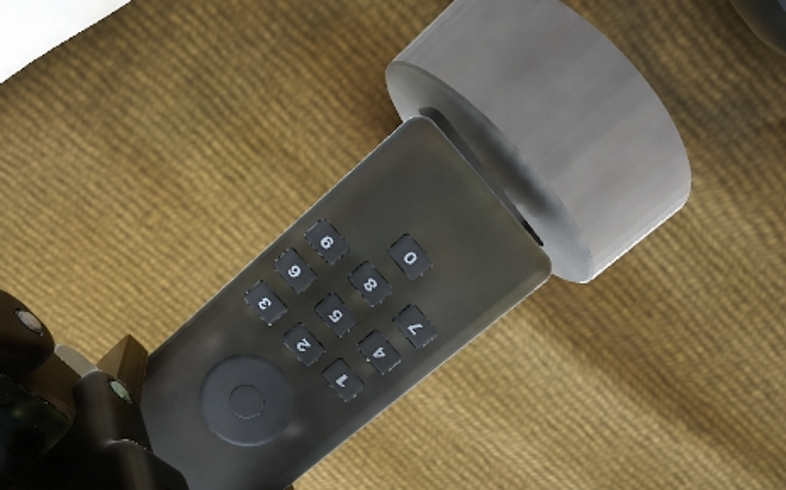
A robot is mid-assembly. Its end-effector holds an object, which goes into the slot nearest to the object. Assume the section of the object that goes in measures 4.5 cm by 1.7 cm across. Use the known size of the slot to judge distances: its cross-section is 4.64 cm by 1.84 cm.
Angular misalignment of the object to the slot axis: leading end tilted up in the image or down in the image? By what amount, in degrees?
1 degree down
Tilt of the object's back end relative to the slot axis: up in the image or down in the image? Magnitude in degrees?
1 degree up
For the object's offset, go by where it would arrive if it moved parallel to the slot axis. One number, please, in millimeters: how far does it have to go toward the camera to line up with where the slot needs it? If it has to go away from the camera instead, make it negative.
-26 mm
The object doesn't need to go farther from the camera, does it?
Yes, it does.
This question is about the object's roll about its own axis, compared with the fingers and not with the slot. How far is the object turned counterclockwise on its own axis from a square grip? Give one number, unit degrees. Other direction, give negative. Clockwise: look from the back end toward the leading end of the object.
13
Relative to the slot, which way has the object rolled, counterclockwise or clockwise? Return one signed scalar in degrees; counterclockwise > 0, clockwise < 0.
12
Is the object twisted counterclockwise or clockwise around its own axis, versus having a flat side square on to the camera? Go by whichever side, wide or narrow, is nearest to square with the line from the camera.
clockwise
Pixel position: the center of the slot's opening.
x=480, y=177
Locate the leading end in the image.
x=485, y=190
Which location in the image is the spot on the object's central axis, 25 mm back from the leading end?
x=394, y=267
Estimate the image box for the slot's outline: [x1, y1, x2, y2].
[414, 106, 548, 249]
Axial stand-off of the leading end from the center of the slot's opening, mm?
7 mm
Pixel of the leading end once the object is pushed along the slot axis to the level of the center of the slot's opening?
x=511, y=168
